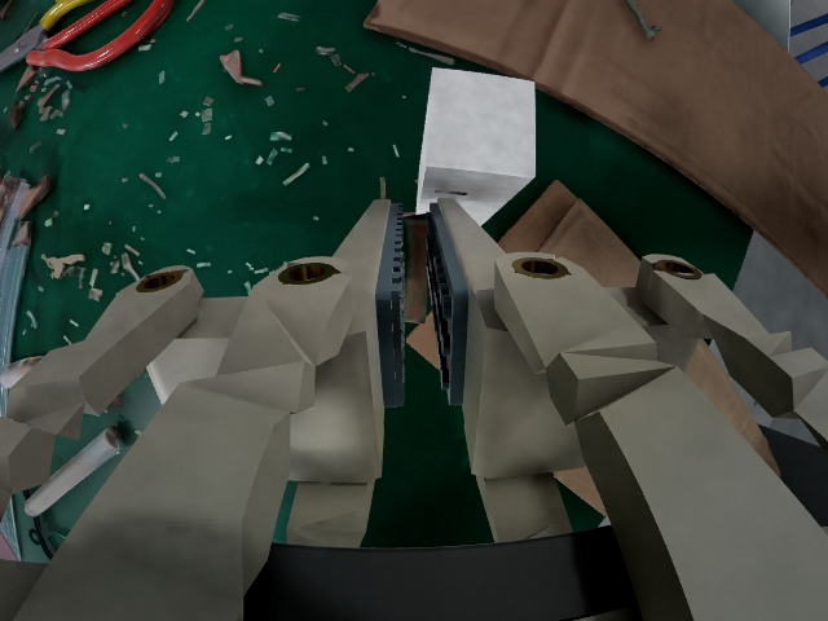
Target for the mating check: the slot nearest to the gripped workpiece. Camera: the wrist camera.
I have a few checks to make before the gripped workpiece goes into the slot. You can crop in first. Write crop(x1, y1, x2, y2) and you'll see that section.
crop(300, 170, 500, 370)
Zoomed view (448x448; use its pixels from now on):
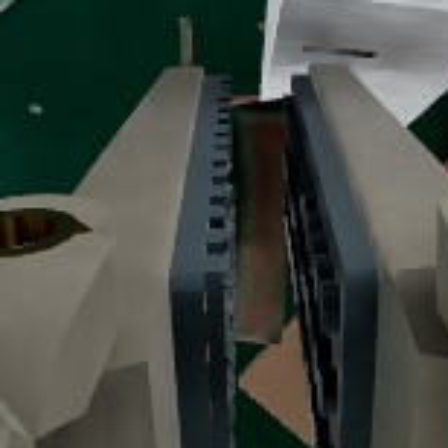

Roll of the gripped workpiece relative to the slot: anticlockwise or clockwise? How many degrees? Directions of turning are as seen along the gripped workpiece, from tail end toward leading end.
Anticlockwise, 16°

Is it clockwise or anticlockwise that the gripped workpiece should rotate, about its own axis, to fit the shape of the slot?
Clockwise

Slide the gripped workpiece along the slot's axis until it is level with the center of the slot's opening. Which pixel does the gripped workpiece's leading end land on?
(272, 51)

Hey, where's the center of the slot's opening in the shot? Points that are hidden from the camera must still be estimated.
(339, 51)

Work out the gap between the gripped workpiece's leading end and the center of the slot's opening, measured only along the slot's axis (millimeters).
5.6 mm

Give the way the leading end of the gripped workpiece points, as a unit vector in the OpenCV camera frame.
[0.08, -1.00, -0.04]

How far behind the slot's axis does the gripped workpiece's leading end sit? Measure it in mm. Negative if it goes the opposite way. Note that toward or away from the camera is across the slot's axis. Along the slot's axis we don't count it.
2.2

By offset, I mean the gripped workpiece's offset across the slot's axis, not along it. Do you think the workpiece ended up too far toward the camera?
No

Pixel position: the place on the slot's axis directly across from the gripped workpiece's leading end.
(336, 97)

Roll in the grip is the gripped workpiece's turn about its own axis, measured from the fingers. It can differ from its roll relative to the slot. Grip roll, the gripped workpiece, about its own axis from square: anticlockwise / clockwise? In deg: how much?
Anticlockwise, 15°

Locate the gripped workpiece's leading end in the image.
(269, 96)

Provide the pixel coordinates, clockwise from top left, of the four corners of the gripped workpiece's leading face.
(235, 93), (299, 95), (303, 99), (239, 97)
